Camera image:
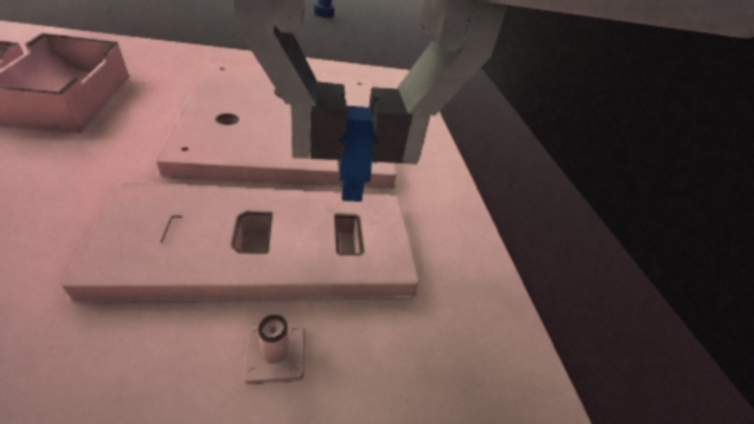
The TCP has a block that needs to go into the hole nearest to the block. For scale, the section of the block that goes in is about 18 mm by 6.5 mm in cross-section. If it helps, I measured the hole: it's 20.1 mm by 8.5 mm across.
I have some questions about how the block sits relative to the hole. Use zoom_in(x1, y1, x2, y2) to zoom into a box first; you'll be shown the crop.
zoom_in(250, 80, 520, 350)
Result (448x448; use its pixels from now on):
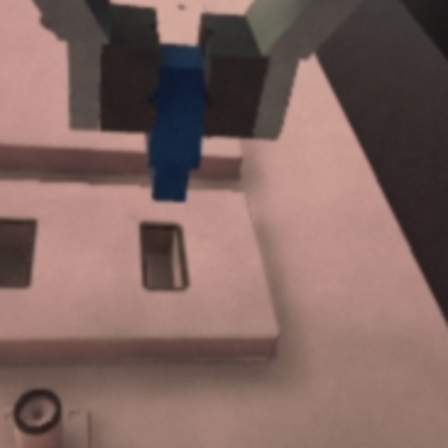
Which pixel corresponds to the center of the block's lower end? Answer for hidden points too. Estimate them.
(165, 174)
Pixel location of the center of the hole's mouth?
(162, 254)
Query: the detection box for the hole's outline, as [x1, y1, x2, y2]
[143, 225, 183, 286]
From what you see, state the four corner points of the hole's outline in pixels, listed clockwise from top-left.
(143, 225), (176, 226), (183, 286), (147, 286)
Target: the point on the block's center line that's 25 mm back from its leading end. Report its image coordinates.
(177, 59)
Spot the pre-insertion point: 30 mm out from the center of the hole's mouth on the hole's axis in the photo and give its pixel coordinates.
(178, 158)
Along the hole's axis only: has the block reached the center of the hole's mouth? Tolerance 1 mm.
no
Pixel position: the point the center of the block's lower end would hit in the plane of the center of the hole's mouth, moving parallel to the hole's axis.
(150, 272)
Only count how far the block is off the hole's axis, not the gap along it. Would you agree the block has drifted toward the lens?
Yes
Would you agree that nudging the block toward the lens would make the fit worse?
Yes
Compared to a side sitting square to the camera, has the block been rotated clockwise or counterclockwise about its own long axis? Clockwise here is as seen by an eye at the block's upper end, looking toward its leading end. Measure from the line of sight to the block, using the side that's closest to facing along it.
counterclockwise
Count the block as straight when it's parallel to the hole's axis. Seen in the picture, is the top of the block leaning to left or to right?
left
